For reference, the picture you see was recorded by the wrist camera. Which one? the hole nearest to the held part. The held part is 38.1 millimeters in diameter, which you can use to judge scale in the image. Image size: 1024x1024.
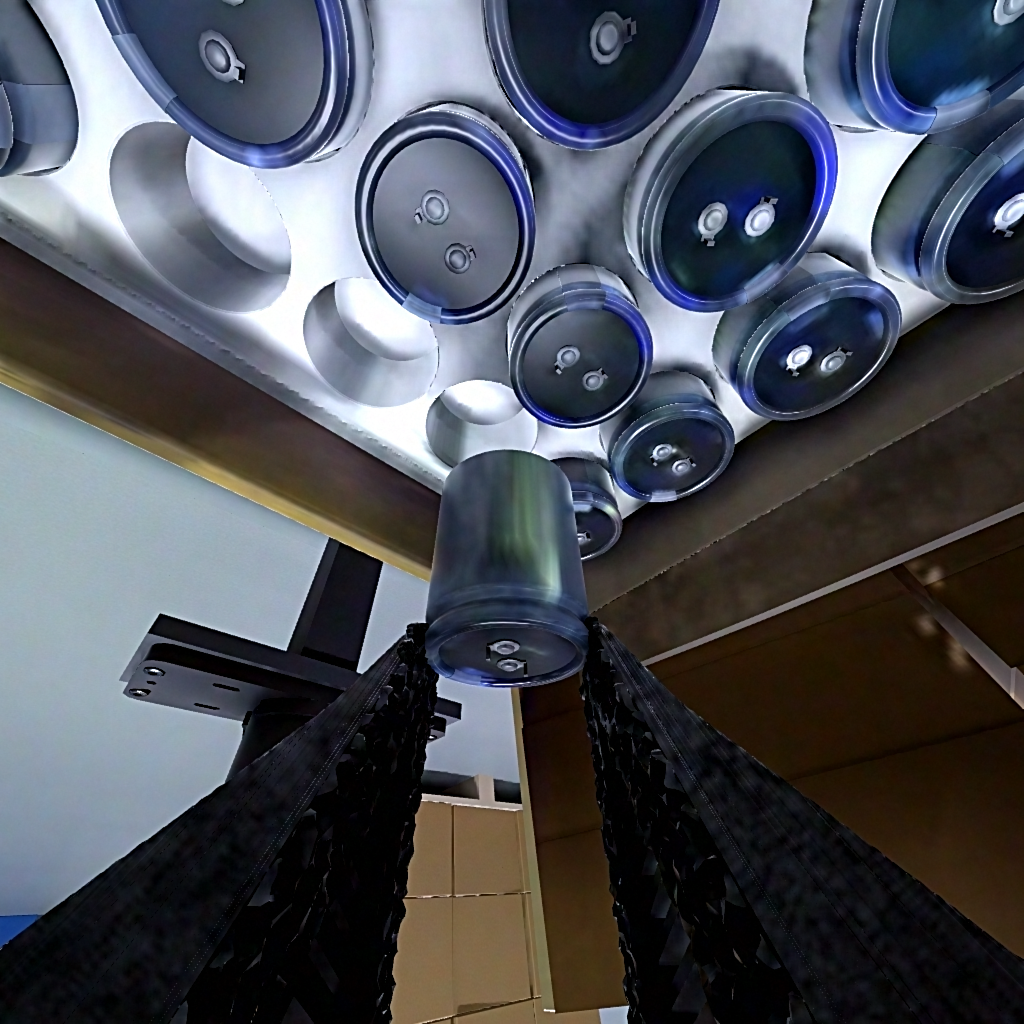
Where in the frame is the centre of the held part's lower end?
[506, 495]
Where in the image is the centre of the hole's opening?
[481, 432]
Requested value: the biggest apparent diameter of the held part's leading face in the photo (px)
128
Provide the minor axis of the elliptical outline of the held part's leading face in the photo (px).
88
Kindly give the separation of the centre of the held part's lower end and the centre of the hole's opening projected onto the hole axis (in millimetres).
32.3
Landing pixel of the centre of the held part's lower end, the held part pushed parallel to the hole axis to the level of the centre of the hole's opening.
[505, 432]
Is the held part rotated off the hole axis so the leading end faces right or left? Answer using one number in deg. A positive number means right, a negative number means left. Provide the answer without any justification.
0
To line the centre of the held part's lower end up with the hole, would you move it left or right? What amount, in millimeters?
8.5 mm left
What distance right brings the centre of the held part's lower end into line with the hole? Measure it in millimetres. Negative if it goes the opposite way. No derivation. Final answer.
-8.5
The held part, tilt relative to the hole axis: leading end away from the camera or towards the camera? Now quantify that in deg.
4 deg towards
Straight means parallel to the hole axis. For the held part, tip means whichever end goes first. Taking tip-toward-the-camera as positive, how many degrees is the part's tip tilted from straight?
4 degrees
